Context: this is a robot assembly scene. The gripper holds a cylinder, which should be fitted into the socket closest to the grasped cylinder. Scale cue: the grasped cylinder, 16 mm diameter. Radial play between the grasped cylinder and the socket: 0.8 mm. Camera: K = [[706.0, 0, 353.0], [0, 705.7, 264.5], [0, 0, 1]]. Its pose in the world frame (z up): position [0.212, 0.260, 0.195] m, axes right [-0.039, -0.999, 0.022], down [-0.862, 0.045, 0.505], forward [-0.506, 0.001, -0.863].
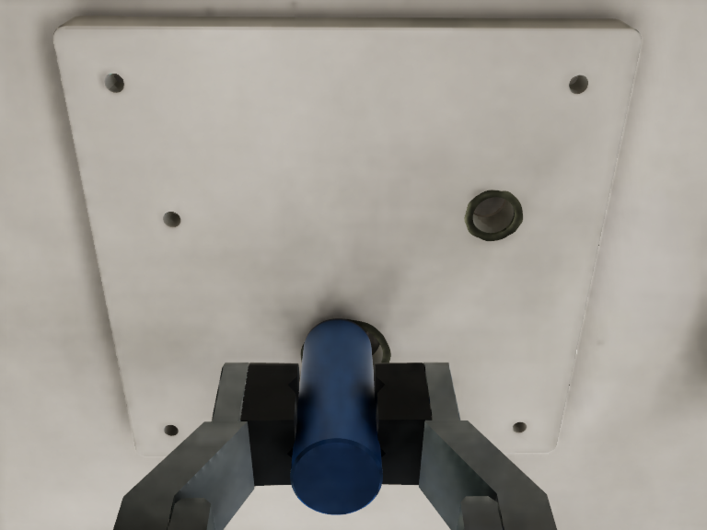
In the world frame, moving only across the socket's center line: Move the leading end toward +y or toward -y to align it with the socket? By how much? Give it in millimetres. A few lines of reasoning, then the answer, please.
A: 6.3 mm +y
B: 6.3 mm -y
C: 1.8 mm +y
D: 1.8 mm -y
Move to the right ≈ 2.0 mm, along [-0.04, -1.00, 0.00]
Move further from the camera ≈ 3.8 mm, along [-1.00, 0.04, 0.00]
y: 2.0 × -1.0 + 3.8 × 0.04 = -1.8 mm
Answer: D
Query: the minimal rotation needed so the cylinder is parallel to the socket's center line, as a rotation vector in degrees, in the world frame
[0, -10, 0]
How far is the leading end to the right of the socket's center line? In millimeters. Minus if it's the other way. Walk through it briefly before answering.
Leading end at (337, 348), socket at (345, 356)
Gap along the axis ≈ 1.8 mm
Pushed straight in, it lands at (337, 343)
Its miss has a component of 8.3 px to the left
Scale that way ≈ 4.17 px/mm
Offset = 8.3 / 4.17 = 2.0 mm
Answer: -2.0
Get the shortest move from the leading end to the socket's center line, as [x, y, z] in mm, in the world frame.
[-3.9, -1.9, 0.0]
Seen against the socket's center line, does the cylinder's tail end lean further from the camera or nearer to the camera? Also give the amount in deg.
nearer, 10 deg
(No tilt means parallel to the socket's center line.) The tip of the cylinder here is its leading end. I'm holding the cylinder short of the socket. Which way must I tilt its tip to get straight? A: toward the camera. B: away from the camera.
A
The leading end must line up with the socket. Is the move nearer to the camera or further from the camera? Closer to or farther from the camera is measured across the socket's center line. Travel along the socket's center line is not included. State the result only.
further
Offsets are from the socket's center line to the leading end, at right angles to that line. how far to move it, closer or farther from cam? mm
farther, 3.8 mm
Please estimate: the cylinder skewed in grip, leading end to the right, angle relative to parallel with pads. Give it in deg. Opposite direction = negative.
0
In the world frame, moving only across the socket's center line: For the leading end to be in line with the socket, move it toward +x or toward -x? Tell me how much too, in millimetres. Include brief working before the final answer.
Move to the right ≈ 2.0 mm, along [-0.04, -1.00, 0.00]
Move further from the camera ≈ 3.8 mm, along [-1.00, 0.04, 0.00]
x: 2.0 × -0.04 + 3.8 × -1.0 = -3.9 mm
Answer: -x, 3.9 mm
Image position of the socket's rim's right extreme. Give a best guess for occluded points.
(383, 355)
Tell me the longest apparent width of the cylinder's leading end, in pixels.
68 px
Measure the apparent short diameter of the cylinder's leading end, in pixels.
60 px
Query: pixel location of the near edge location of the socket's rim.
(345, 326)
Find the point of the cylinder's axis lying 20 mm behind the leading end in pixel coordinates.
(337, 392)
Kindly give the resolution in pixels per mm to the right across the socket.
4.1
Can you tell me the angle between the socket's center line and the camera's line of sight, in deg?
38 deg
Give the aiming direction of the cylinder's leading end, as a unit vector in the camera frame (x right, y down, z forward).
[-0.02, -0.35, 0.94]
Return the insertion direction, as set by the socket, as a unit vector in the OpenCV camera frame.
[-0.02, -0.51, 0.86]
